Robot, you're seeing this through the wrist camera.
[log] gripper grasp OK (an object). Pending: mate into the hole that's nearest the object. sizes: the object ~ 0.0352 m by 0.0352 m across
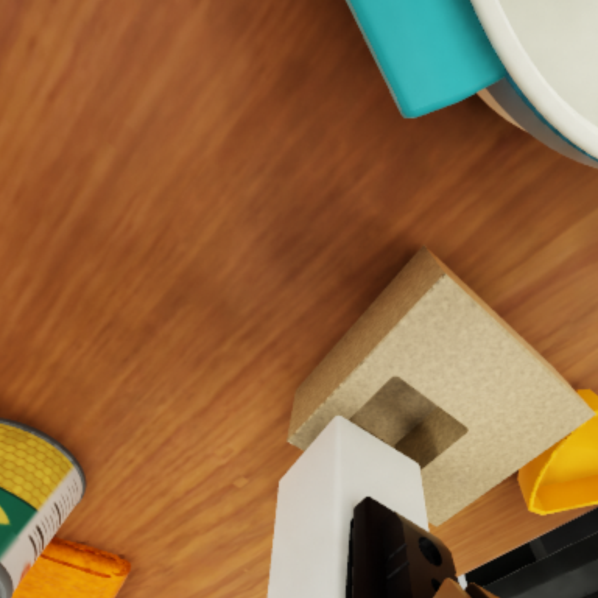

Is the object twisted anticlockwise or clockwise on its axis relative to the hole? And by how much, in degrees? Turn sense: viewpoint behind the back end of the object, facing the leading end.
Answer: 2° anticlockwise
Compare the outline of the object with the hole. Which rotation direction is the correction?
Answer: Clockwise
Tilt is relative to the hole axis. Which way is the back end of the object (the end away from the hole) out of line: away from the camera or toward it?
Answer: Toward it
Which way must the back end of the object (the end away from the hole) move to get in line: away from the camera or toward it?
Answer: Away from the camera
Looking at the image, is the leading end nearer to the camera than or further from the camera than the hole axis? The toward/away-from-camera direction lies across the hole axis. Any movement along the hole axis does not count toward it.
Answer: Further
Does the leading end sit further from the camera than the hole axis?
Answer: Yes
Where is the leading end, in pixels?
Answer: (348, 472)
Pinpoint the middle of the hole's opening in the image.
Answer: (397, 436)
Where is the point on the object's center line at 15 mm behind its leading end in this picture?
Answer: (349, 504)
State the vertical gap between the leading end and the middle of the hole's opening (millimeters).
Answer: 12.1
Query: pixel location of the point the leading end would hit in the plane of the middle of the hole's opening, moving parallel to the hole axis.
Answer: (348, 448)
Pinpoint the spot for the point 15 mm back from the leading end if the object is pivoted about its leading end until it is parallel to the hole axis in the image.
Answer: (349, 506)
